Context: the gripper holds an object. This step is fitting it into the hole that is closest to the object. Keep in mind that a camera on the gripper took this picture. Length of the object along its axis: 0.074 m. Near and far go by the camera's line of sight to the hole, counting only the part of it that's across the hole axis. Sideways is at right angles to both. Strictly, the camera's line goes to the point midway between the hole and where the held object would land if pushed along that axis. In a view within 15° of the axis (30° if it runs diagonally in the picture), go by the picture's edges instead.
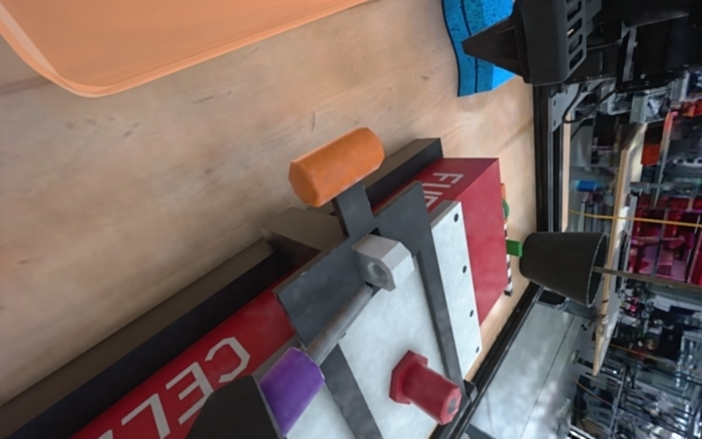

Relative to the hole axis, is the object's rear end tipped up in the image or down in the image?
down

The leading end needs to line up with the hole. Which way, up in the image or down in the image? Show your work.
Leading end at (369, 288), hole at (378, 273)
Gap along the axis ≈ 7.1 mm
Pushed straight in, it lands at (381, 276)
Its miss has a component of 4.5 px down in the image
Scale that way ≈ 2.67 px/mm
Offset = 4.5 / 2.67 = 1.7 mm
Final answer: up

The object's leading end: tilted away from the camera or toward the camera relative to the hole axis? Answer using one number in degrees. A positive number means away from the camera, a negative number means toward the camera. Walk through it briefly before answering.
If it were straight, the object would be seen about 65° from end-on
It's seen about 57° from end-on
Its rear end leans 65 - 57 = 8° toward the camera, so its leading end points away from the camera
Final answer: +8

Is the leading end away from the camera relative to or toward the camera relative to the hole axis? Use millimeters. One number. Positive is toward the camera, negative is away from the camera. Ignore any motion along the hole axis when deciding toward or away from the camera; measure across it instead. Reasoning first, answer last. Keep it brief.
Leading end at (369, 288), hole at (378, 273)
Gap along the axis ≈ 7.1 mm
Pushed straight in, it lands at (381, 276)
Its miss has a component of 0.8 px toward the camera
Scale that way ≈ 1.24 px/mm
Offset = 0.8 / 1.24 = 0.6 mm
Final answer: +0.6
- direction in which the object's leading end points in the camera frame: [0.58, -0.51, 0.64]
